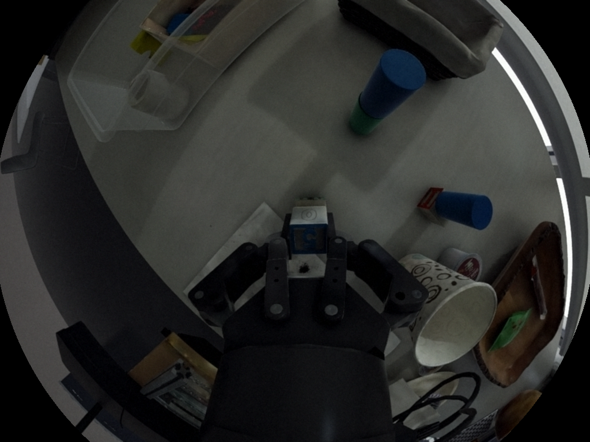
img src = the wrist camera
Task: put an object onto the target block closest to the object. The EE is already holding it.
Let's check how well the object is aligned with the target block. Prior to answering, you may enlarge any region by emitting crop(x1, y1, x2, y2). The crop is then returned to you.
crop(250, 180, 350, 280)
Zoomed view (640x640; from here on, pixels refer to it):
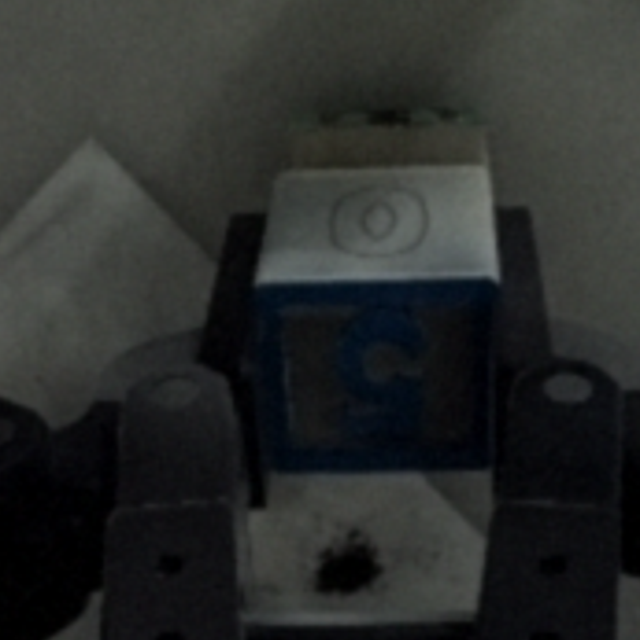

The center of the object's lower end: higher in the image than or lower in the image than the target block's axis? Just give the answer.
Lower

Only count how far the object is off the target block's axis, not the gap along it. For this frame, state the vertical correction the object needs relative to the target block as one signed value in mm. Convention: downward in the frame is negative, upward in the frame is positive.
+3 mm
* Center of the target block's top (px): (389, 228)
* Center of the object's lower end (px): (385, 260)
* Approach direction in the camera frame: [0.09, -0.18, 0.98]
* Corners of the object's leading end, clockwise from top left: (274, 170), (489, 164), (488, 344), (290, 347)

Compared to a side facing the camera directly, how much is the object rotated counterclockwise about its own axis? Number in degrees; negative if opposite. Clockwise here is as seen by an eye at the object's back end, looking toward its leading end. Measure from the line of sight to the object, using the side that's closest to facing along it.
+4

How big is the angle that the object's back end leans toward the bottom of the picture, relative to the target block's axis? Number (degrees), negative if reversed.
+21

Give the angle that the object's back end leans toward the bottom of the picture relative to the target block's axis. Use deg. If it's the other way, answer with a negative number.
+21
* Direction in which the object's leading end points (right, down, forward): [0.08, -0.53, 0.85]
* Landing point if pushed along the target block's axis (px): (386, 250)
